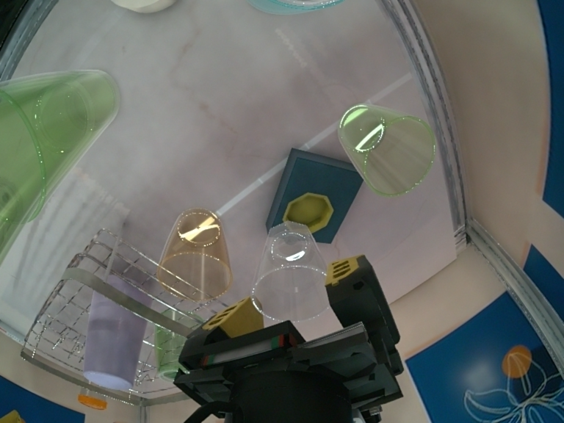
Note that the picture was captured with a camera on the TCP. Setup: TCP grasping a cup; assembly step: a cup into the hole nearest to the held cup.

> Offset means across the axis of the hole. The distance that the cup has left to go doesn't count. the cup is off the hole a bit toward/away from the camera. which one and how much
toward, 10 mm
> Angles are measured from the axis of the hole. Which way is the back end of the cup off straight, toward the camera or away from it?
Toward the camera, by 11°.
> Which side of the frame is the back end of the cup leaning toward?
Left
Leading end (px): [289, 241]
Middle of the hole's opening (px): [308, 215]
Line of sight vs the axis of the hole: 40°
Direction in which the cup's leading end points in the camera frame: [-0.02, -0.47, 0.88]
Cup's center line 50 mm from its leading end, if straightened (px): [302, 281]
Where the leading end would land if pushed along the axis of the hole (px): [282, 217]
